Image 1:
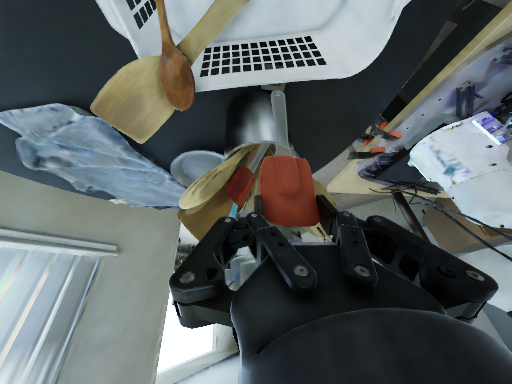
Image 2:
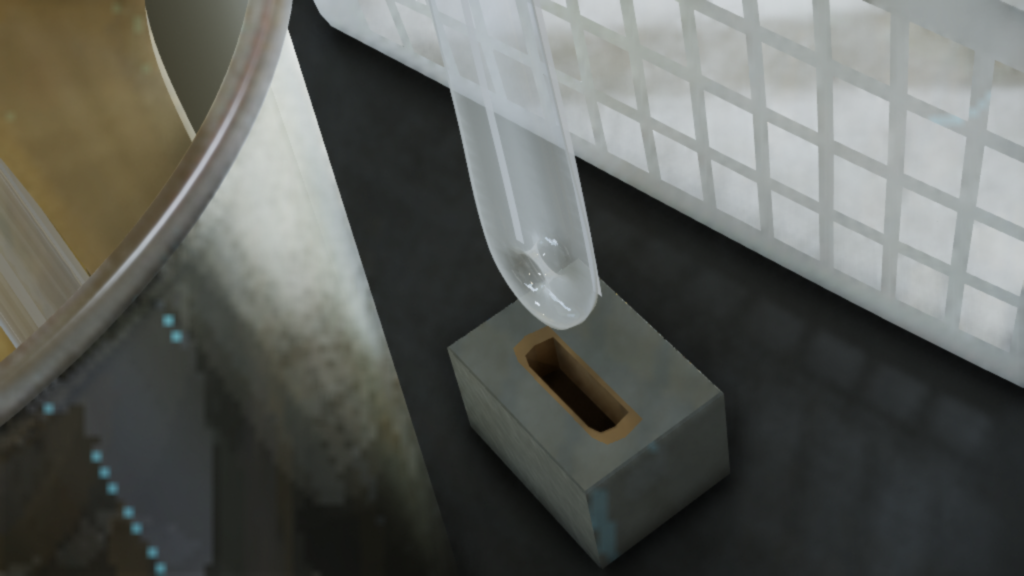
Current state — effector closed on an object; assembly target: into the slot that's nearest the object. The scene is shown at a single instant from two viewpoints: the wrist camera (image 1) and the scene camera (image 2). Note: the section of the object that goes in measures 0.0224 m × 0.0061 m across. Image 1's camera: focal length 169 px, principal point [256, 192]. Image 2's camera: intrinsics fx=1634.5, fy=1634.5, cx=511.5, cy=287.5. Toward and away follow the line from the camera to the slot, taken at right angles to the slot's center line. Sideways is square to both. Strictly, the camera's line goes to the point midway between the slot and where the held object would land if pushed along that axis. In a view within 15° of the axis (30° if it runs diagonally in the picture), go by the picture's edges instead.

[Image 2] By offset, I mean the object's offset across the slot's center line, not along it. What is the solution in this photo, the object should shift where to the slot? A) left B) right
B
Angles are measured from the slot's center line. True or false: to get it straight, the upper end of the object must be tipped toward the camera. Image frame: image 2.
True
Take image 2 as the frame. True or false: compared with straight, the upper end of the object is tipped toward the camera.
False
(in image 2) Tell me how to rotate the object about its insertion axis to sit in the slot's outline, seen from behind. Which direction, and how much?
Clockwise, 6 degrees
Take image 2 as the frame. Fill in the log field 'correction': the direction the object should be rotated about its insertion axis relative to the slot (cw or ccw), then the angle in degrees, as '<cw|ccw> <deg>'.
cw 6
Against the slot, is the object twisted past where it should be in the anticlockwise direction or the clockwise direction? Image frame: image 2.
anticlockwise
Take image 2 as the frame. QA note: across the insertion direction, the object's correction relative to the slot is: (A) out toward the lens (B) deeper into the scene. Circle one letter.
B
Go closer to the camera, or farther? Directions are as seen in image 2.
Farther.
